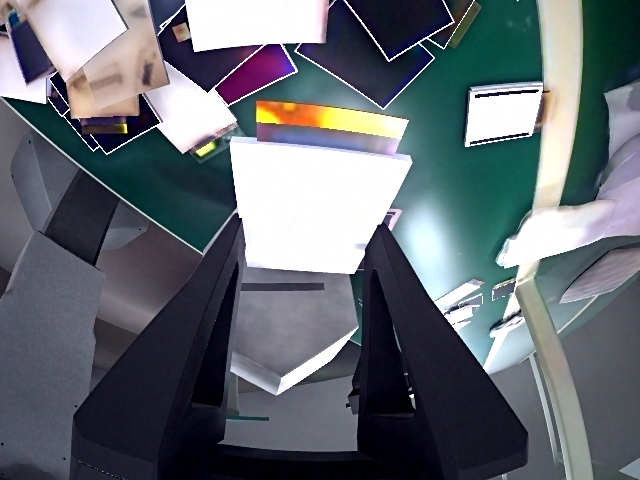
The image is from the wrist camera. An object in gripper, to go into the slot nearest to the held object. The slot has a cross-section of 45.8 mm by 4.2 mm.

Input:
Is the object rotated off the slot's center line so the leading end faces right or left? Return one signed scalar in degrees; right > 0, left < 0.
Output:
1

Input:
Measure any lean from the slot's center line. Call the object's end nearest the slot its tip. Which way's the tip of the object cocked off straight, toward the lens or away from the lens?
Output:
Away

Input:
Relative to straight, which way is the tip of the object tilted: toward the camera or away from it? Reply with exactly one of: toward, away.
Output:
away
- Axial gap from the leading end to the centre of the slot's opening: 20.5 mm
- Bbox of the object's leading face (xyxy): [248, 261, 352, 274]
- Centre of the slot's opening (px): (276, 287)

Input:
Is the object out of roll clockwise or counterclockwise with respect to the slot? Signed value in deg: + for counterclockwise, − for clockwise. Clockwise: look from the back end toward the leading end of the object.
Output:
-6

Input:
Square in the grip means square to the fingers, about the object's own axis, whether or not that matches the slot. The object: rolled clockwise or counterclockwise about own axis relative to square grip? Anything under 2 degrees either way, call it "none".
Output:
none

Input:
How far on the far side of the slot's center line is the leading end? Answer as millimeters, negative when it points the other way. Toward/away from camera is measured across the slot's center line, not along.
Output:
-0.4
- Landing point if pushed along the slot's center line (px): (296, 290)
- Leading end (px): (301, 268)
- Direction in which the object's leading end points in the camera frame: [-0.14, 0.52, 0.84]
